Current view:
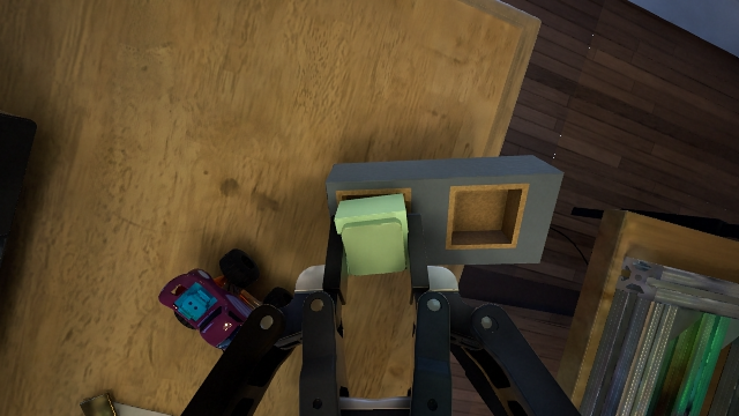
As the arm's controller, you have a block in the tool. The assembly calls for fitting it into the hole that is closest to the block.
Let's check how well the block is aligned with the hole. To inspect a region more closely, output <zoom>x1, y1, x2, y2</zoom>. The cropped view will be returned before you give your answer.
<zoom>300, 160, 420, 280</zoom>
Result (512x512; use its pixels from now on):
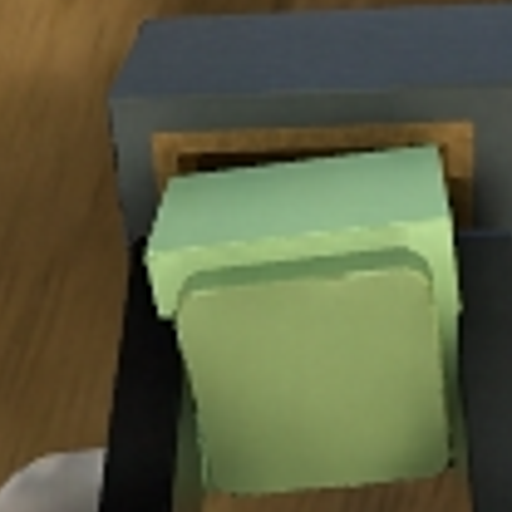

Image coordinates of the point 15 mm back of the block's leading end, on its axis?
[318, 343]

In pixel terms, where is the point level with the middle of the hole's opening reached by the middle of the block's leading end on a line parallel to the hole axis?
[320, 265]

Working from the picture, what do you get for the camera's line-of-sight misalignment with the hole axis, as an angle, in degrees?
29

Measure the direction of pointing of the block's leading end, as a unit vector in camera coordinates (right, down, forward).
[0.04, -0.44, 0.90]

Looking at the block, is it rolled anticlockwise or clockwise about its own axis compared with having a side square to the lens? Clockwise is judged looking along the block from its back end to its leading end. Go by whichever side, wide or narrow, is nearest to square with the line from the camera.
anticlockwise

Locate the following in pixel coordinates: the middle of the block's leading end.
[320, 276]

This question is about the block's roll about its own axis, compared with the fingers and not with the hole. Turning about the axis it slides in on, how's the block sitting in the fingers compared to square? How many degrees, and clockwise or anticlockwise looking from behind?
6 degrees anticlockwise

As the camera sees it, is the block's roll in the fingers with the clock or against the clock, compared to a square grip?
against the clock

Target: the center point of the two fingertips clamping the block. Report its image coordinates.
[325, 272]

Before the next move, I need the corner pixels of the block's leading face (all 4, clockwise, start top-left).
[168, 176], [437, 143], [462, 370], [216, 395]

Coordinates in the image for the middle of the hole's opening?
[318, 267]

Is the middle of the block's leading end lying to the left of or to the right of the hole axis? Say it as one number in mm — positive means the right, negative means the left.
0

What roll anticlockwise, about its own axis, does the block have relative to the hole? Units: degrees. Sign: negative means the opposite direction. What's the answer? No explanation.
+5
